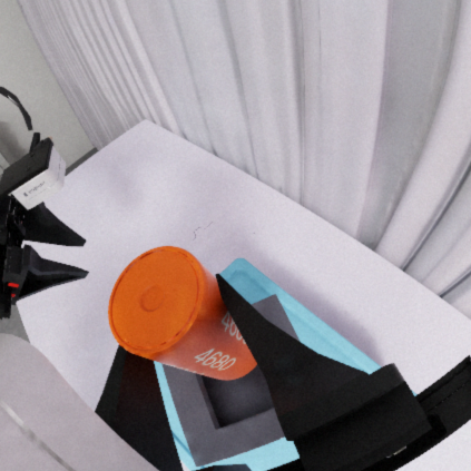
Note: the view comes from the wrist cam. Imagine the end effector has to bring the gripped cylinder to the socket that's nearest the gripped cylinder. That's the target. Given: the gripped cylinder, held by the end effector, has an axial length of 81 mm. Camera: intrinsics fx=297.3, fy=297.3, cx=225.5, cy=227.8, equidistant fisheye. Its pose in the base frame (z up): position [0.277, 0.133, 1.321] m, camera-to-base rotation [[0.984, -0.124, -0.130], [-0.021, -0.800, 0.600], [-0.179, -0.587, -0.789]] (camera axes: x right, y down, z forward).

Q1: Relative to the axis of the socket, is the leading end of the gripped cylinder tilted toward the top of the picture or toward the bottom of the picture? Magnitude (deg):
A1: 1 deg up
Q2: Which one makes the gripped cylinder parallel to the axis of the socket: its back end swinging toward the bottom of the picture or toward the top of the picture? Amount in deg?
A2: 1 deg up
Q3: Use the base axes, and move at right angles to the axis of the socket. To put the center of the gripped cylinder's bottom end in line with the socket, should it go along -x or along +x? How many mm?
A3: 3.9 mm +x
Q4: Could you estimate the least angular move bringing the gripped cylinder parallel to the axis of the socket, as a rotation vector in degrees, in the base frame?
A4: [-1, 12, 0]
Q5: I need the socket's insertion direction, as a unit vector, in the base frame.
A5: [0.00, 0.00, -1.00]
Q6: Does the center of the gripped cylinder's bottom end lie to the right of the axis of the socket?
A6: no
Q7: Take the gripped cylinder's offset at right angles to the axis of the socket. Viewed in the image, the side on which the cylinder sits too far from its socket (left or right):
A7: Left
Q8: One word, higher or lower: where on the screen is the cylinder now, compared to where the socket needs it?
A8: higher
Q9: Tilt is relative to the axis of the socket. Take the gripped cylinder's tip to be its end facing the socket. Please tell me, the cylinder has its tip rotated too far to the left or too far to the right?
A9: Too far to the right.
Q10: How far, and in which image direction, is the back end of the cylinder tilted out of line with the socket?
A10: 12° to the left
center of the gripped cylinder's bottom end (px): (228, 343)
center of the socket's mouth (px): (239, 379)
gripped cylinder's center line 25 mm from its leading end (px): (211, 333)
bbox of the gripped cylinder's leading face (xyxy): [194, 307, 265, 380]
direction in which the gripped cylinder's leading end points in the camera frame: [0.38, 0.54, 0.76]
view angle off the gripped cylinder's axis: 25 deg
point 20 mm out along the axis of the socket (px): (234, 375)
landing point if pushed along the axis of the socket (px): (231, 347)
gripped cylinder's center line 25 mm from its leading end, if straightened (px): (220, 331)
